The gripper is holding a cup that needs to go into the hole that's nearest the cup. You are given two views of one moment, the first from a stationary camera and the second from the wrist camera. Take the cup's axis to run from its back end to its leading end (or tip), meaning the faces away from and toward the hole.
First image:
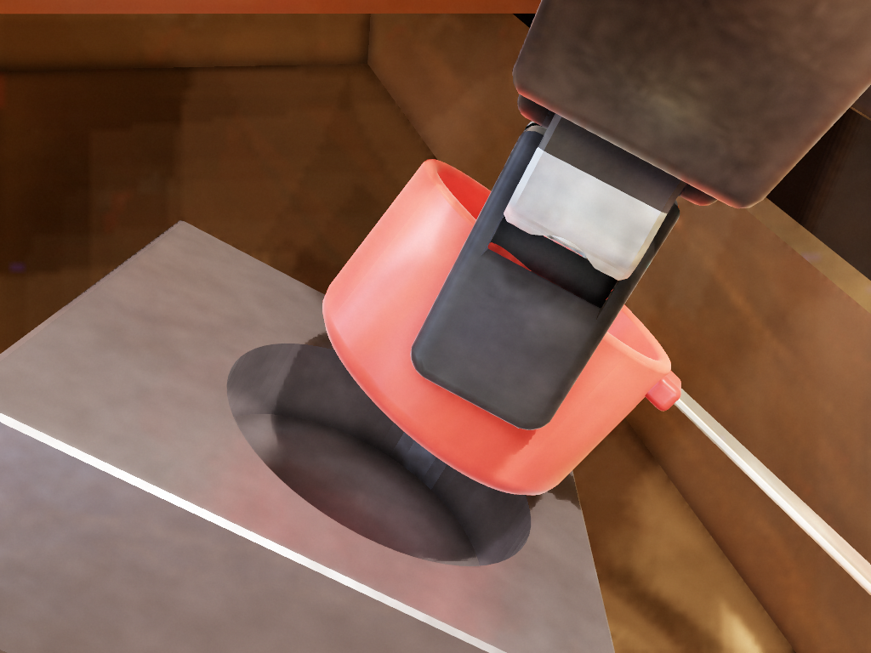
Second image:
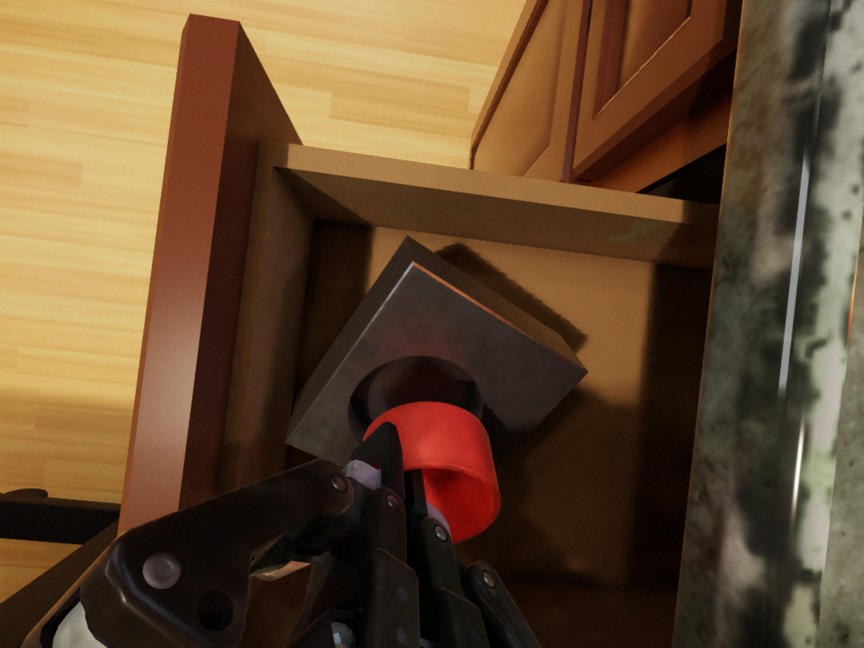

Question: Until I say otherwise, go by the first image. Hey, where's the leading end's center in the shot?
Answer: (434, 393)
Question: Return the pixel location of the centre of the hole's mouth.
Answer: (385, 441)
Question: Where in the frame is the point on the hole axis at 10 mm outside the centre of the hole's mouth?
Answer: (413, 395)
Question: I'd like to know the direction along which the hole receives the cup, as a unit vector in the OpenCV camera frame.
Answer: [-0.48, 0.82, 0.32]
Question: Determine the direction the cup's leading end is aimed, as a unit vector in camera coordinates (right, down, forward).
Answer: [-0.62, 0.74, 0.26]
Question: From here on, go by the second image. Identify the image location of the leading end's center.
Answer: (425, 441)
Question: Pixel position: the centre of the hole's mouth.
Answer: (416, 413)
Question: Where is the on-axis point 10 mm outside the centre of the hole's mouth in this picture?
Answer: (418, 429)
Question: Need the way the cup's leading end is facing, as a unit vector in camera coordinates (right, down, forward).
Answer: [-0.03, -0.59, 0.81]
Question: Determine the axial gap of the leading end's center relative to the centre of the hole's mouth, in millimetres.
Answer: 9 mm
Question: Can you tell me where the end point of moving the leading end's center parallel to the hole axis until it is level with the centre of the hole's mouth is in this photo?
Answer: (423, 426)
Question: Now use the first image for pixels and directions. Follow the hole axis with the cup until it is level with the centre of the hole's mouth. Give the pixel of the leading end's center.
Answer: (409, 434)
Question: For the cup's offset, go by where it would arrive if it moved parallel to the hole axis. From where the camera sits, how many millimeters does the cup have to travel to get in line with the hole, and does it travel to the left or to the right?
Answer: 3 mm, to the left
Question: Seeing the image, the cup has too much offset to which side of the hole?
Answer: The right
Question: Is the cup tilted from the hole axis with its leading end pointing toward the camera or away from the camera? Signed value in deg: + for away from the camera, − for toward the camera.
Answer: -3.3
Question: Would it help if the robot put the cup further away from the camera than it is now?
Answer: No
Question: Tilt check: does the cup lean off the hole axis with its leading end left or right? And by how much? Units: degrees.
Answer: Left, 9.3 degrees
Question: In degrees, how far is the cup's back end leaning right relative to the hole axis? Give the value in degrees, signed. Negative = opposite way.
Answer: 9.3
